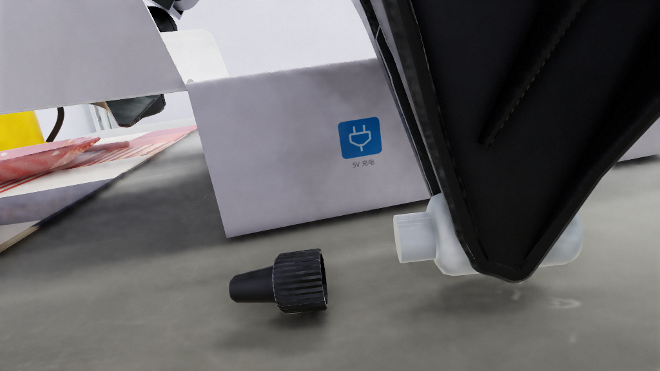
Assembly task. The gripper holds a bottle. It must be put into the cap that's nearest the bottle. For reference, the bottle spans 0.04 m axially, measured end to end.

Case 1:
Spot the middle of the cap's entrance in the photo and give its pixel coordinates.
(323, 278)
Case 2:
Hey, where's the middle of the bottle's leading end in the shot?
(397, 239)
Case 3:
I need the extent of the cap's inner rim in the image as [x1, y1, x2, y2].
[320, 253, 327, 304]
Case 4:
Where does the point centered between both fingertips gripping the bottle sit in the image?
(447, 239)
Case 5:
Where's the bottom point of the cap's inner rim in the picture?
(326, 304)
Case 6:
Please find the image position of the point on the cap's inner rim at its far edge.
(325, 277)
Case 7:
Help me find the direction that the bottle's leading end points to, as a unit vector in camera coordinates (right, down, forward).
[-0.99, 0.12, 0.05]
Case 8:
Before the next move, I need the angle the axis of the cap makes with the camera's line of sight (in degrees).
85
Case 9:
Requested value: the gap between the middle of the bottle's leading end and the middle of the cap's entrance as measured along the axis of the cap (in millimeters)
19.5
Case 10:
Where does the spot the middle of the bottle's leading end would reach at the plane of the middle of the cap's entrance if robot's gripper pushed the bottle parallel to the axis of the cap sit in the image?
(319, 248)
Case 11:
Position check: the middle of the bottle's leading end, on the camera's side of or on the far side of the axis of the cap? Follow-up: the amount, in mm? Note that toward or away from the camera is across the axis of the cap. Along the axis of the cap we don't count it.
Unclear from this view: somewhere between 12.0 mm to the camera's side and 0.0 mm. I'd look again from closer, or from another side.
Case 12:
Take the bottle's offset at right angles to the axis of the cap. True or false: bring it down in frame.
True
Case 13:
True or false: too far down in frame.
False
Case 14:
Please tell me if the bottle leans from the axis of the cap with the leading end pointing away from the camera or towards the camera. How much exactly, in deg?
0°
